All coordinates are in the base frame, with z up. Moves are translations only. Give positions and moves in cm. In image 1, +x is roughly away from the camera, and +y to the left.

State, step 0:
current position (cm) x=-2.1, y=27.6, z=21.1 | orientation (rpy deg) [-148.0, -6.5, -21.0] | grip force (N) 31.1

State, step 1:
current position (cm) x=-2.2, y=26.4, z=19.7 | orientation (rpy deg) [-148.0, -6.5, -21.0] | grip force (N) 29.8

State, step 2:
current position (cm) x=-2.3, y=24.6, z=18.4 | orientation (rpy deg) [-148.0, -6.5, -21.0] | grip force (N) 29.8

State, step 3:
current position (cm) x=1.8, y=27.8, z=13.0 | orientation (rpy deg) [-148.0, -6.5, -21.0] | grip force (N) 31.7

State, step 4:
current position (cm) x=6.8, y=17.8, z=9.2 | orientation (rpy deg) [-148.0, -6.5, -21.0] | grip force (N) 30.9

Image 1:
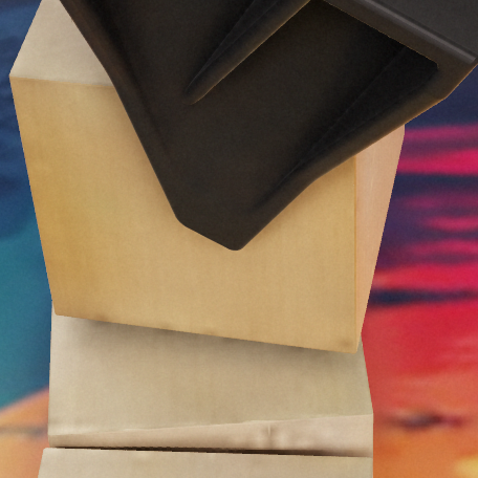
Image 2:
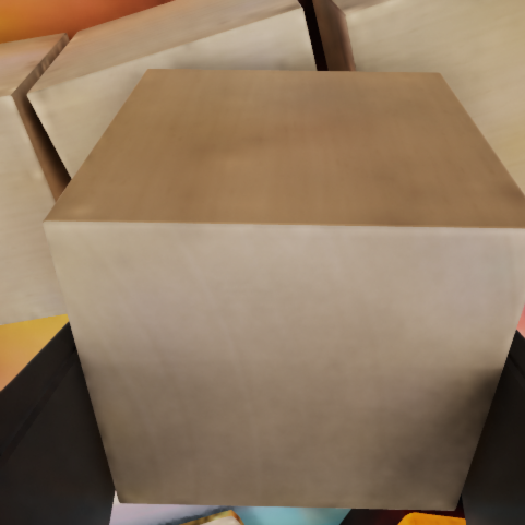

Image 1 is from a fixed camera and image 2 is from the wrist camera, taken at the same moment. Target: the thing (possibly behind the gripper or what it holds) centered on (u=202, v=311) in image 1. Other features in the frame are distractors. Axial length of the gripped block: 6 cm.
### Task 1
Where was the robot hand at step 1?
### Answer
x=-2.2, y=26.4, z=19.7
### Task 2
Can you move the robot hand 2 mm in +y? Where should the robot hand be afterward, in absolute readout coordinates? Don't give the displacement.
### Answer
x=6.8, y=18.0, z=9.2
